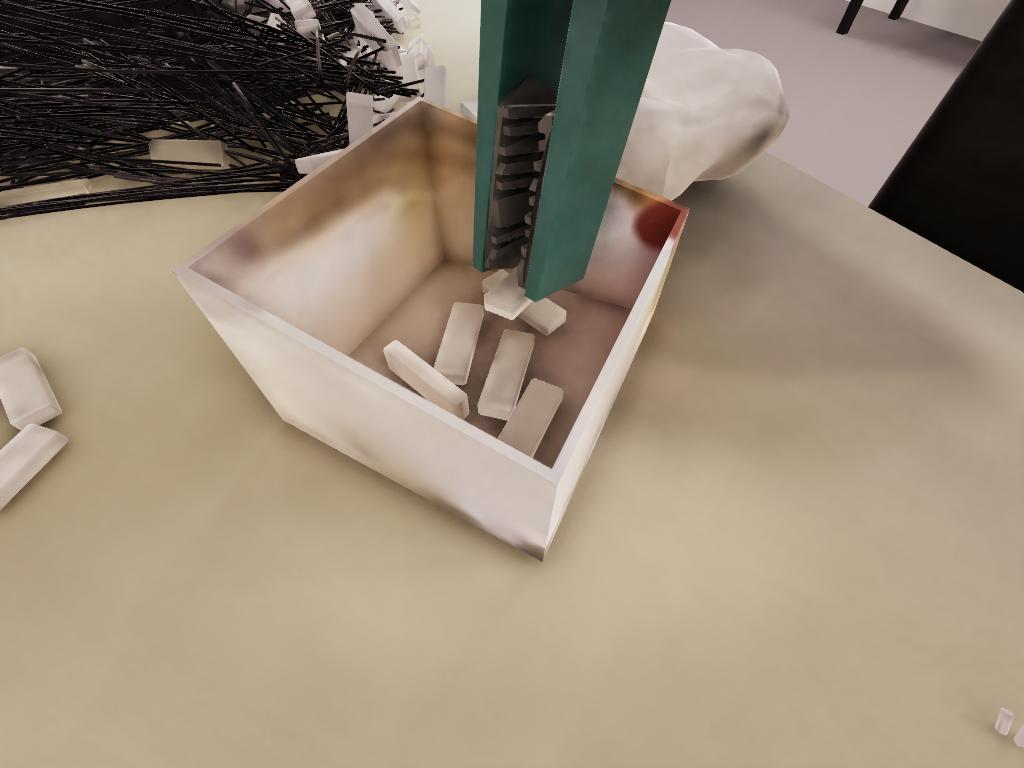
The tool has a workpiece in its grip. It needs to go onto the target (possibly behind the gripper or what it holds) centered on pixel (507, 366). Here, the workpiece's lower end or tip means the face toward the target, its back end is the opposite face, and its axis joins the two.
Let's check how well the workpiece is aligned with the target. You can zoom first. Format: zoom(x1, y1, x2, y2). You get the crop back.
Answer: zoom(400, 170, 650, 420)
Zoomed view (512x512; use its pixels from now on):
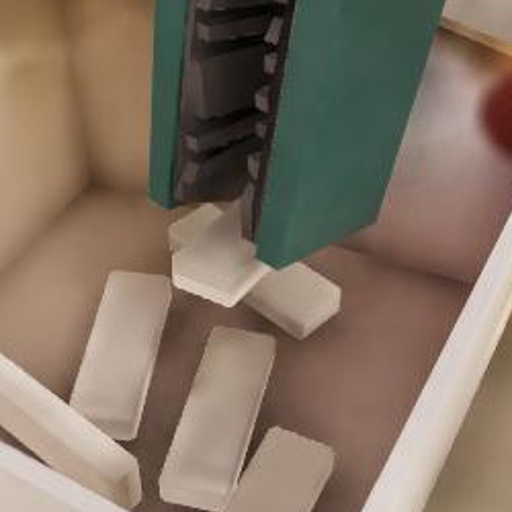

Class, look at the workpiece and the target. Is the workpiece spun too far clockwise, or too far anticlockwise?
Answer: clockwise

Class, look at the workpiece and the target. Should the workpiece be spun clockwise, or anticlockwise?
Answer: anticlockwise

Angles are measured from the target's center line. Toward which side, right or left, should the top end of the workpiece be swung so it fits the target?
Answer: left

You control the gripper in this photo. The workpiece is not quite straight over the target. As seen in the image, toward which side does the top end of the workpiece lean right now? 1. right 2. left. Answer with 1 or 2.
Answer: 1

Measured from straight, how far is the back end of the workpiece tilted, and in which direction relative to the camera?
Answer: 9.5°, away from the camera

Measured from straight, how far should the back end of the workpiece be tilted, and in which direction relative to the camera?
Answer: 9.5°, toward the camera

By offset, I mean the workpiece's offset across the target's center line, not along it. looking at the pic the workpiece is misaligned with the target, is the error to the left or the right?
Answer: to the right

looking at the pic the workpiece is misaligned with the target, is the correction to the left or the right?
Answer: to the left

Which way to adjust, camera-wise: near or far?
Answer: Near.

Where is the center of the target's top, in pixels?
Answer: (220, 403)

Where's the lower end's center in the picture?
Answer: (254, 248)

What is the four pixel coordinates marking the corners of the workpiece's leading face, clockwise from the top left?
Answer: (169, 287), (274, 194), (330, 213), (231, 311)

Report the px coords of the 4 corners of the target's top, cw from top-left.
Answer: (213, 321), (277, 333), (228, 497), (156, 481)

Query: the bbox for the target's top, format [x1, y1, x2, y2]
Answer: [156, 321, 277, 497]

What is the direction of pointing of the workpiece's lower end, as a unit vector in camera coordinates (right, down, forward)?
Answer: [-0.05, 0.72, 0.69]

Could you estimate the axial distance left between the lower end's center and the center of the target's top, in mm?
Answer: 13

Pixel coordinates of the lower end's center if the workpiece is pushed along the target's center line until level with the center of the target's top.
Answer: (252, 307)

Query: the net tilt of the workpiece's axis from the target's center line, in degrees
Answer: 9.8
